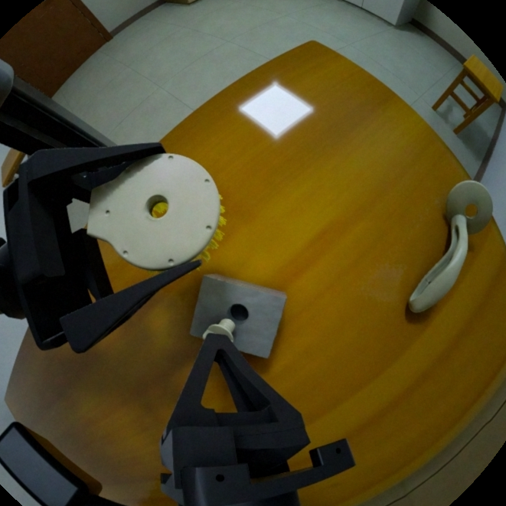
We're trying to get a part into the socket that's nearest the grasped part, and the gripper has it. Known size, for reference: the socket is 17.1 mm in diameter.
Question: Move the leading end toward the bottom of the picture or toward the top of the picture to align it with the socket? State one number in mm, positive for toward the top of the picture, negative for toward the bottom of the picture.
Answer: +6.5
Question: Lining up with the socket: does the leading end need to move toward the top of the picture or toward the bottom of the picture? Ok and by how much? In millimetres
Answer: 6.5 mm up
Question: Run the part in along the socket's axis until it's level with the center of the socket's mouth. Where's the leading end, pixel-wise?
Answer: (230, 322)
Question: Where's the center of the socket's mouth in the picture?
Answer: (237, 314)
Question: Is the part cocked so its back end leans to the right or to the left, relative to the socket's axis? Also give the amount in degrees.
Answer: 12° left
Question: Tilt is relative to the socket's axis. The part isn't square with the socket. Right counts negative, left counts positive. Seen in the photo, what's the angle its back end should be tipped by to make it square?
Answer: -12°
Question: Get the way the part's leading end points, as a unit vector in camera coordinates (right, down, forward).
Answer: [0.38, -0.35, 0.86]
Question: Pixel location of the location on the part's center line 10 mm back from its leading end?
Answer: (222, 331)
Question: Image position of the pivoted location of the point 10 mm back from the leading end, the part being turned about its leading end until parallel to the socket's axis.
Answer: (225, 327)
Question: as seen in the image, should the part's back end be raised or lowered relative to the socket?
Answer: it should be raised.
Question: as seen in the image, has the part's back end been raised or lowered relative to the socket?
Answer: it's been lowered.
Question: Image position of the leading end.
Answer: (228, 324)
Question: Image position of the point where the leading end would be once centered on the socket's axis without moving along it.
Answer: (236, 316)
